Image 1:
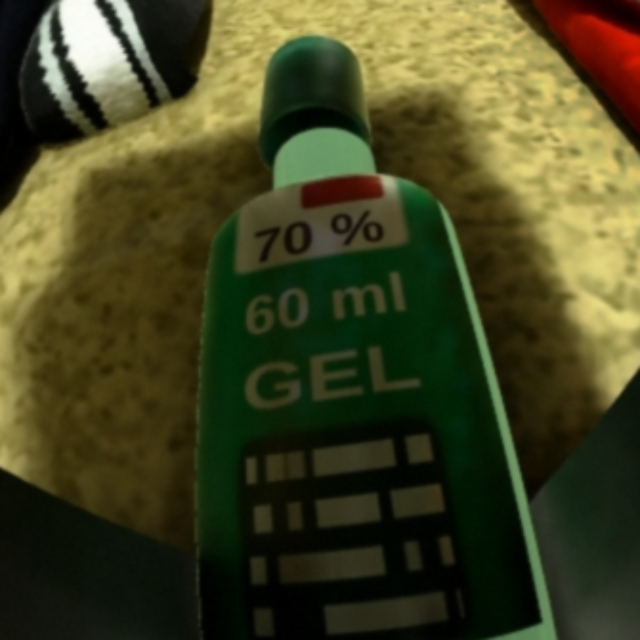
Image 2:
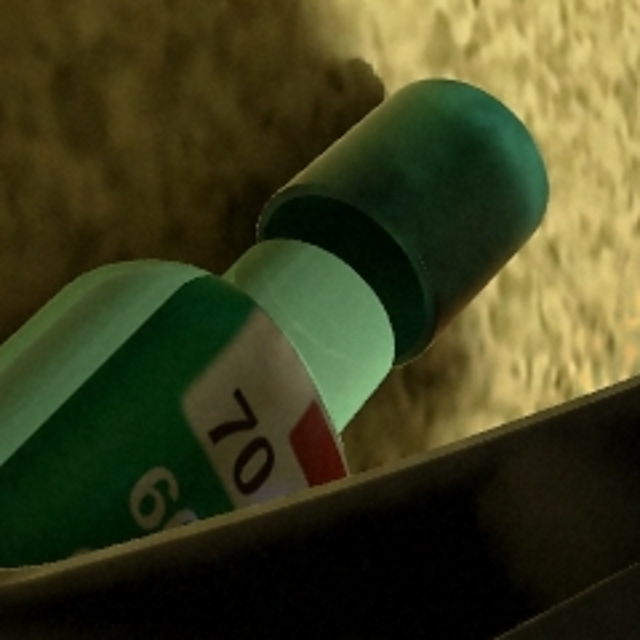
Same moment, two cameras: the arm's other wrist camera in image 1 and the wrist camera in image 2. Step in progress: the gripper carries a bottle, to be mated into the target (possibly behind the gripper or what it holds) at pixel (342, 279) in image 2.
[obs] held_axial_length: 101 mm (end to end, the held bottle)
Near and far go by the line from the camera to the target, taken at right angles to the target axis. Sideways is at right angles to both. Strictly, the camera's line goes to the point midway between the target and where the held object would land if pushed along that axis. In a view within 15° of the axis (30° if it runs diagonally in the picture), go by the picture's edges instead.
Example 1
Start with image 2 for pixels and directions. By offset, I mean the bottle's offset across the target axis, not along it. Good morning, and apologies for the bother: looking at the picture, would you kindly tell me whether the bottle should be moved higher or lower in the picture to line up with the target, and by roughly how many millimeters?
Higher, by 0.7 mm
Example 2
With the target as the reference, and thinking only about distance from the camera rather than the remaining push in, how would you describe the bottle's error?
Further from the camera than the target
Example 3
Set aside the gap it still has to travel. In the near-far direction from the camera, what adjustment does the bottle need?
Move it nearer the camera.
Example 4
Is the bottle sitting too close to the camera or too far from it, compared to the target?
Too far
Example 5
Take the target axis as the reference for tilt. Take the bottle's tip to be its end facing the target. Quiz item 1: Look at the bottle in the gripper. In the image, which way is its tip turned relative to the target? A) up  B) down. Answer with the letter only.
A
